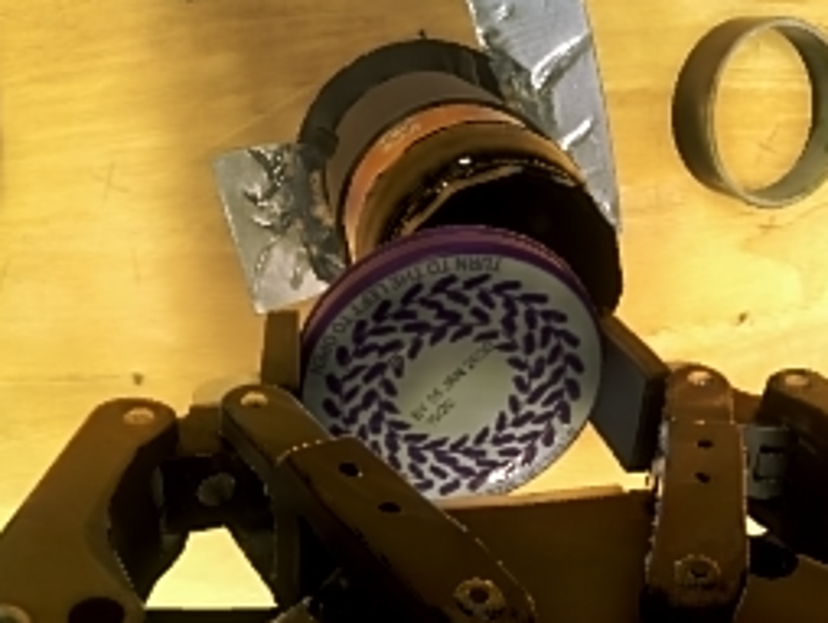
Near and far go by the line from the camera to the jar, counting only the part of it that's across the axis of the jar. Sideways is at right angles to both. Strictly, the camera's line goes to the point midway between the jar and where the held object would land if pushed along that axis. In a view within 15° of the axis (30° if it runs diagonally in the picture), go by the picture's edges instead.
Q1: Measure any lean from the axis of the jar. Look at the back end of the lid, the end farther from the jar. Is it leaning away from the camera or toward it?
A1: Away

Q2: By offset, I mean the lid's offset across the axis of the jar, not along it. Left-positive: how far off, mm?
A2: 20.1 mm
